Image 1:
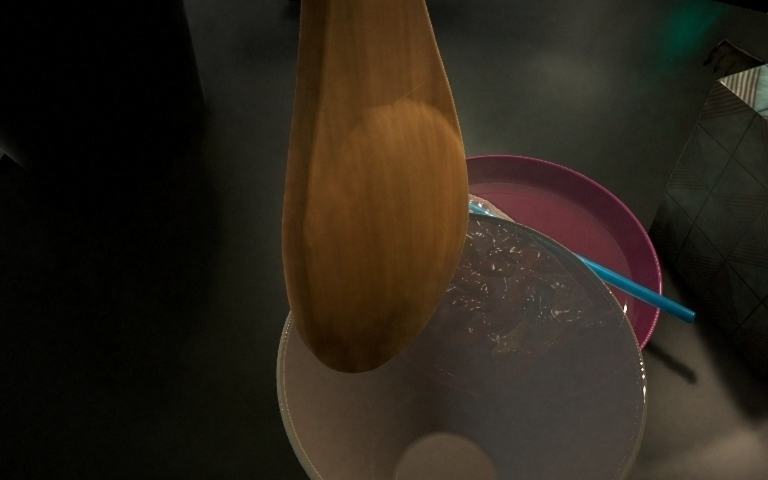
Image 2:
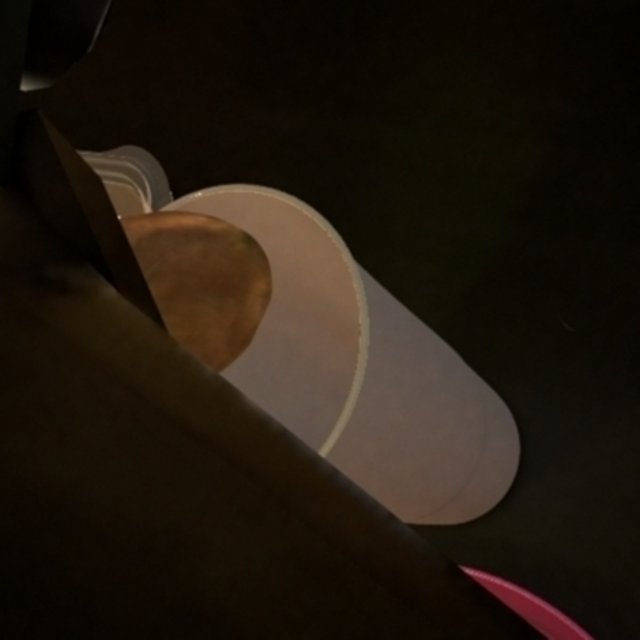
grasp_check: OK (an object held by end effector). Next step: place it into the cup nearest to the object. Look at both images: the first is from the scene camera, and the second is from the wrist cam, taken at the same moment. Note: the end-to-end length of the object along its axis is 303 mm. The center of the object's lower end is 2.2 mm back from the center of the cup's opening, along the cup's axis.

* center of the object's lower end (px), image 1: (389, 351)
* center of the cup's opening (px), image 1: (453, 350)
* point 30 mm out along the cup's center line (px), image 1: (456, 294)
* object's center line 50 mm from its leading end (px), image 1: (369, 204)
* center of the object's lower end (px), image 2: (253, 317)
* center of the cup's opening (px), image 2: (207, 344)
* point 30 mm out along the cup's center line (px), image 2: (145, 318)
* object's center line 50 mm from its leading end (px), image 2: (160, 304)
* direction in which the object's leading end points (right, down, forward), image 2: [0.55, 0.11, 0.83]
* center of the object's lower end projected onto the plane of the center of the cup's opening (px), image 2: (258, 319)
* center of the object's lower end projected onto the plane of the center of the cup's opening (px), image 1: (390, 354)

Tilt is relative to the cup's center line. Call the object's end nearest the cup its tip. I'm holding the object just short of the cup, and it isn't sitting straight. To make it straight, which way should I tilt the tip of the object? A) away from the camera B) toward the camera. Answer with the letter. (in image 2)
B

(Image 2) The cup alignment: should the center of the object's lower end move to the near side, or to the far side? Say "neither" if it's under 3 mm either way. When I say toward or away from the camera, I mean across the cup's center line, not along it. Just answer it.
far side

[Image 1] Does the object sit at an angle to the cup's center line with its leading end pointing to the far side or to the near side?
near side
